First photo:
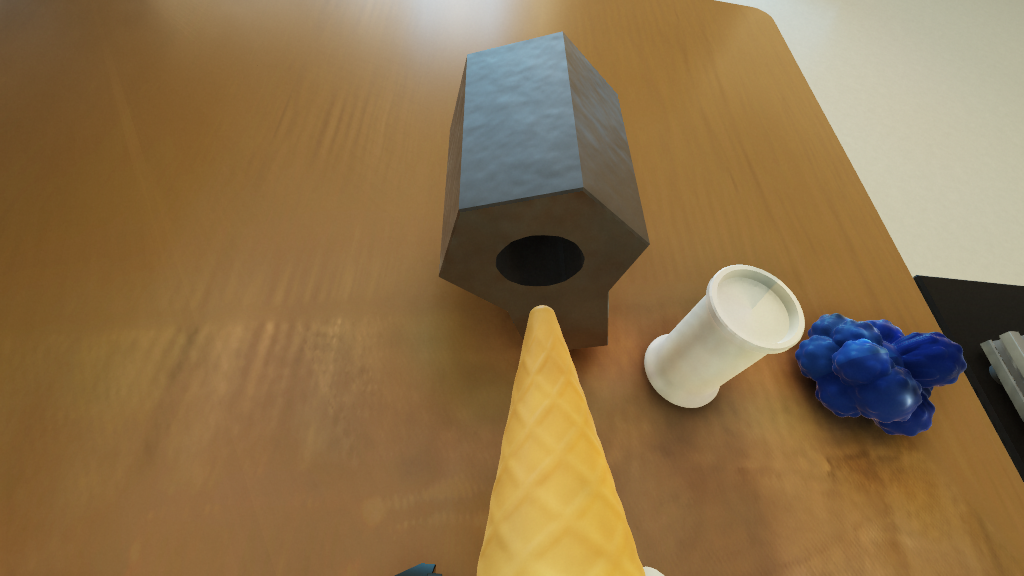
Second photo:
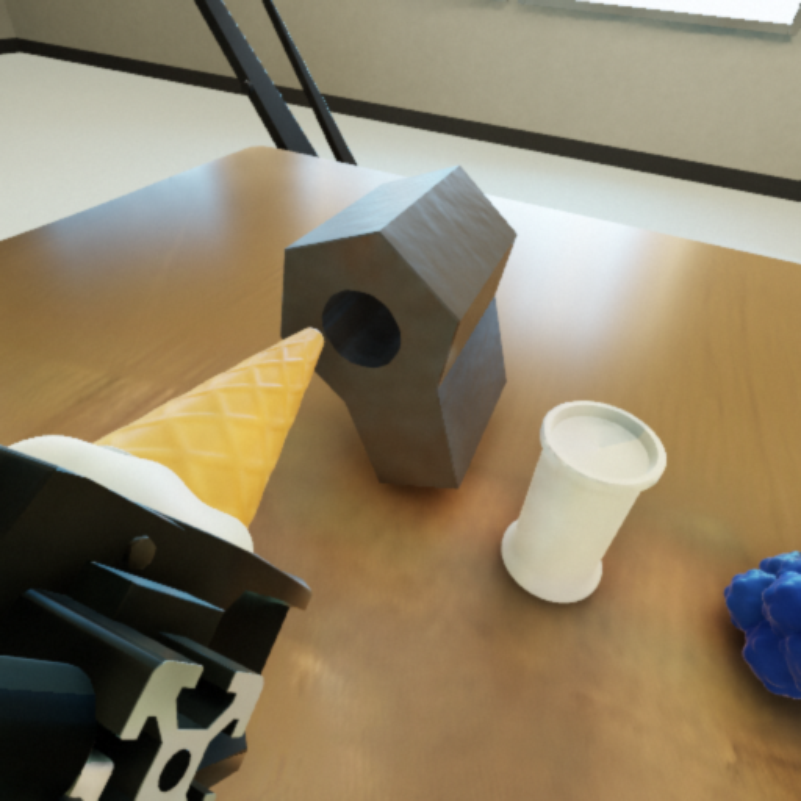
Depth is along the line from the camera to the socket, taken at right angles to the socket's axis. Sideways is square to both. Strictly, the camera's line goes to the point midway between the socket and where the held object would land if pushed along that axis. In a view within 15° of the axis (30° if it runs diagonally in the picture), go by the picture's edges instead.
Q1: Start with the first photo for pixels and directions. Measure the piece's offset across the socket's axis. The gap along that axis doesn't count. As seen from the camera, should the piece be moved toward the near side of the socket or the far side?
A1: far

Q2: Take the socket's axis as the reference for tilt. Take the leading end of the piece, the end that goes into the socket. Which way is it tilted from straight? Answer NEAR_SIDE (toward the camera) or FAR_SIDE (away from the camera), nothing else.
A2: NEAR_SIDE

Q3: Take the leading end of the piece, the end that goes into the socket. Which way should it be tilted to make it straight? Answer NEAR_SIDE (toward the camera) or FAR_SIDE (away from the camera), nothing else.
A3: FAR_SIDE
